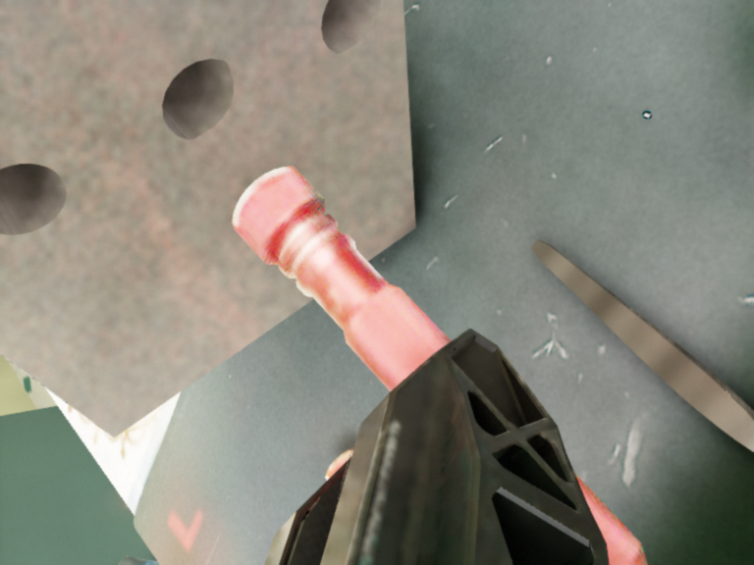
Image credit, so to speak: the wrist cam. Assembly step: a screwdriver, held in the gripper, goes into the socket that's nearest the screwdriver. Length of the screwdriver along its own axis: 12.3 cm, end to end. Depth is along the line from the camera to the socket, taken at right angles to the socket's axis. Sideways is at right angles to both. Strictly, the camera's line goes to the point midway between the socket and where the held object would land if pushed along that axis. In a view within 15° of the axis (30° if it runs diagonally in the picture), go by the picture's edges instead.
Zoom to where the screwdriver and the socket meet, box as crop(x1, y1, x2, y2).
crop(70, 0, 530, 460)
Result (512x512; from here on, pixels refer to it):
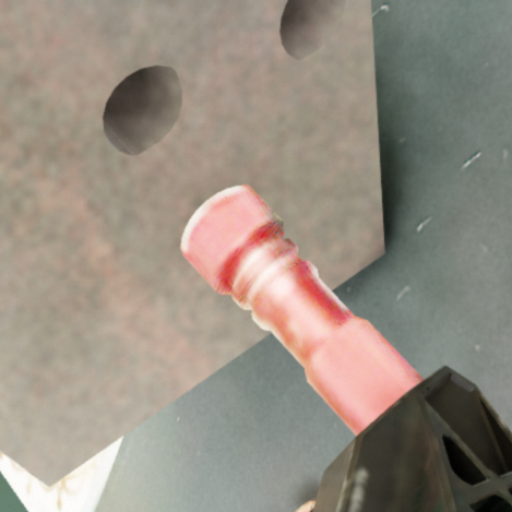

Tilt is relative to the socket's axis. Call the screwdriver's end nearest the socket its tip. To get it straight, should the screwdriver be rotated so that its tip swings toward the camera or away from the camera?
Away from the camera

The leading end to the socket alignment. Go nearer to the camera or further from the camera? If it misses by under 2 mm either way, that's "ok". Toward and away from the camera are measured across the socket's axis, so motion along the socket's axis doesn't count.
Nearer

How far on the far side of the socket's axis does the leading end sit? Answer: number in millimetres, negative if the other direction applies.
4

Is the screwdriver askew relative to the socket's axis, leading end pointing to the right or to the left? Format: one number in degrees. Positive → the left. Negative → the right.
0

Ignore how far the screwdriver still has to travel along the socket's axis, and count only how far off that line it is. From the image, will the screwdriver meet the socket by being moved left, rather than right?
No

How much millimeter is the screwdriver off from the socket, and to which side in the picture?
4 mm to the left

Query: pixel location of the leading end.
(212, 218)

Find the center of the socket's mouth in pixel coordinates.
(144, 110)

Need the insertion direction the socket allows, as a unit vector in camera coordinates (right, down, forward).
[-0.61, -0.65, 0.45]

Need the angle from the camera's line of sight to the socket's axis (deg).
42°

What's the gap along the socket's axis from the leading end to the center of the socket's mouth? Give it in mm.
23 mm

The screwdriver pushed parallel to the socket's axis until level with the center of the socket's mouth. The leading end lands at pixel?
(141, 139)

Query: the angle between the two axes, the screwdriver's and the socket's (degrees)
11°
